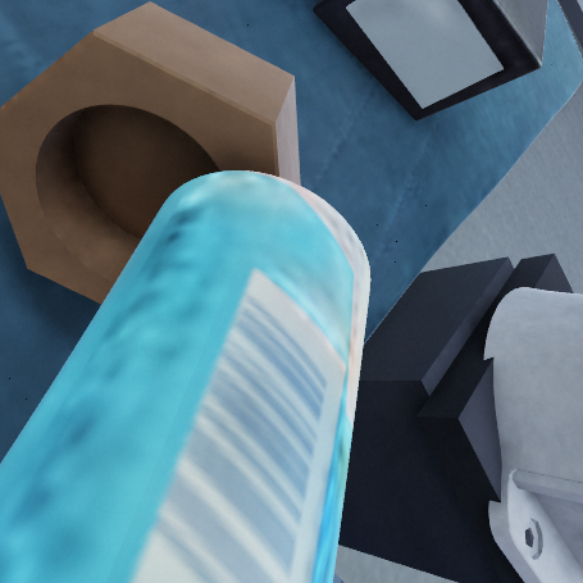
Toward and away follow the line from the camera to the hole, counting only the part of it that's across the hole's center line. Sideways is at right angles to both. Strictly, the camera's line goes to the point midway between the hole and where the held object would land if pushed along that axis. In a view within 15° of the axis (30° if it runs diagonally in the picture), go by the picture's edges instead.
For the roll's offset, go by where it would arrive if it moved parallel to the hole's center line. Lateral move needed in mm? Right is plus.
-30.1 mm
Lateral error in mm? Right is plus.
30.1 mm
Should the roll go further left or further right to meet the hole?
left
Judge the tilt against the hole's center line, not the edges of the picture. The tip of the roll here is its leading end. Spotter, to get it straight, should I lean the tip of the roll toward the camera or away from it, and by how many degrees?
Away from the camera, 8°
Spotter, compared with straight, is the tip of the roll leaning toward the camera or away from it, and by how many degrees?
Toward the camera, 8°
